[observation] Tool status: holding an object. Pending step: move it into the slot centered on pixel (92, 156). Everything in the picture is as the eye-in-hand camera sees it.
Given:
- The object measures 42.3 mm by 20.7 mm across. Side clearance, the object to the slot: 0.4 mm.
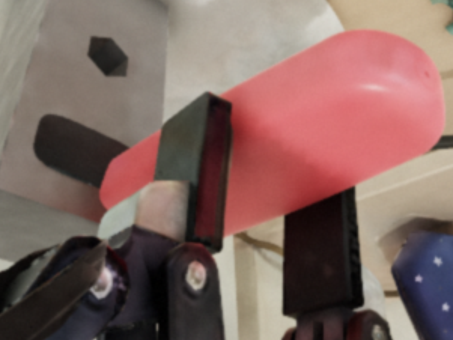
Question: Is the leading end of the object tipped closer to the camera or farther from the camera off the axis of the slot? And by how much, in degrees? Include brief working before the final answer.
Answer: Leading end at (158, 203)
50 mm back along its center line: (253, 155)
If it were straight, that would be at (269, 137)
The difference has a component of 19.5 px closer to the camera
At about 1.88 px/mm, that's 19.5 / 1.88 = 10.4 mm
Its tail end leans asin(10.4 / 50) = 12° that way, so its leading end points farther from the camera
Answer: 12 degrees farther
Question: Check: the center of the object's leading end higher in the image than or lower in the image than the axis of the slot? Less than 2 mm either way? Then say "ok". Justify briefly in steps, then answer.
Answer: Leading end at (158, 203), slot at (92, 156)
Gap along the axis ≈ 11.7 mm
Pushed straight in, it lands at (136, 215)
Its miss has a component of 73.4 px down in the image
Scale that way ≈ 2.9 px/mm
Offset = 73.4 / 2.9 = 25.3 mm
Answer: Lower
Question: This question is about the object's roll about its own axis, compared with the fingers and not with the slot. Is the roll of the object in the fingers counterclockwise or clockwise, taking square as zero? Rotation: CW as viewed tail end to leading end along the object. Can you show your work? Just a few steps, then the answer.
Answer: Across its leading end, its midline runs from (103, 177) to (208, 226)
Square in the fingers, that would run from (102, 180) to (208, 223)
So it's rolled about 4° clockwise
Answer: Clockwise
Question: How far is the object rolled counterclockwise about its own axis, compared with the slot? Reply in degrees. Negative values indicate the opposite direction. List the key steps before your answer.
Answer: Across its leading end, its midline runs from (103, 177) to (208, 226)
Matched to the slot, that would run from (101, 184) to (209, 219)
So it's rolled about 7° clockwise
Answer: -7
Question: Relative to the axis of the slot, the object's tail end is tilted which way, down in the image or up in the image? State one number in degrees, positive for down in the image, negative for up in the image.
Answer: 1
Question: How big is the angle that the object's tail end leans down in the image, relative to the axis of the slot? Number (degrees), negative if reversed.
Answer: 1
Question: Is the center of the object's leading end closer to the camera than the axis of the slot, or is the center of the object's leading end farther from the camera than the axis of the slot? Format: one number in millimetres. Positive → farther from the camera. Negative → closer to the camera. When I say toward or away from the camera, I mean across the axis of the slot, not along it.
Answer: 2.7
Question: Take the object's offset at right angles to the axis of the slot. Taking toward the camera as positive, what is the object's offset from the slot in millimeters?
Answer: -2.7 mm
